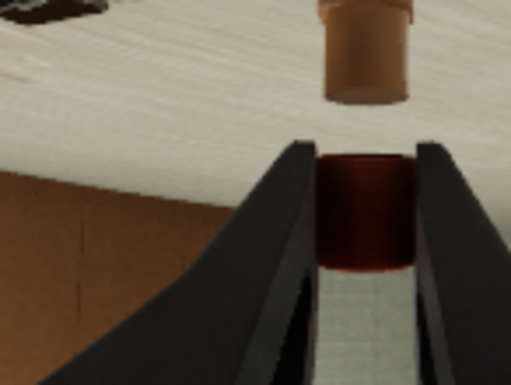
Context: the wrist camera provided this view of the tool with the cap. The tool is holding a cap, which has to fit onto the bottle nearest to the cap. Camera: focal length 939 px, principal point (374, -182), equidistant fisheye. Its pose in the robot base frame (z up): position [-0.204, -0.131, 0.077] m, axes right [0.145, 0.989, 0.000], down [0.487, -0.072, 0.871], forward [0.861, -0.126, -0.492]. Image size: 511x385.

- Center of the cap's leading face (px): (366, 155)
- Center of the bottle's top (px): (366, 97)
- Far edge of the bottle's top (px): (366, 106)
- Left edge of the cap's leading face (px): (312, 154)
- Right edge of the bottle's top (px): (409, 97)
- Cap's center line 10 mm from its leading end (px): (365, 238)
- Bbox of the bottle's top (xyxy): [323, 88, 409, 106]
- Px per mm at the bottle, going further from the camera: 2.0
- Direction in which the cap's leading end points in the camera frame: [0.00, -0.95, 0.31]
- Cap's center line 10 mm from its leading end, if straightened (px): (366, 239)
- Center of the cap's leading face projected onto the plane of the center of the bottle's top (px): (366, 115)
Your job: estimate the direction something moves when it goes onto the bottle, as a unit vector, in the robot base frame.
[0.00, 0.00, -1.00]
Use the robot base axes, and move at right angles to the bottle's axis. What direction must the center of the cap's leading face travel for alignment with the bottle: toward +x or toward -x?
-x
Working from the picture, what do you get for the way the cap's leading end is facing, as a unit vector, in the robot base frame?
[-0.20, 0.03, -0.98]
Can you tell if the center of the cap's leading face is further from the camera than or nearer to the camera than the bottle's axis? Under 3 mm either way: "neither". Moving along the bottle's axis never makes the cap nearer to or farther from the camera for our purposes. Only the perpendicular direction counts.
Further
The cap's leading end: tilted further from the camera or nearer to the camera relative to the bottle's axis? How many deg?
Nearer, 12°
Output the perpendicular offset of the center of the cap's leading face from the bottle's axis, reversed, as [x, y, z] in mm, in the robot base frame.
[-9.7, 1.5, 0.0]
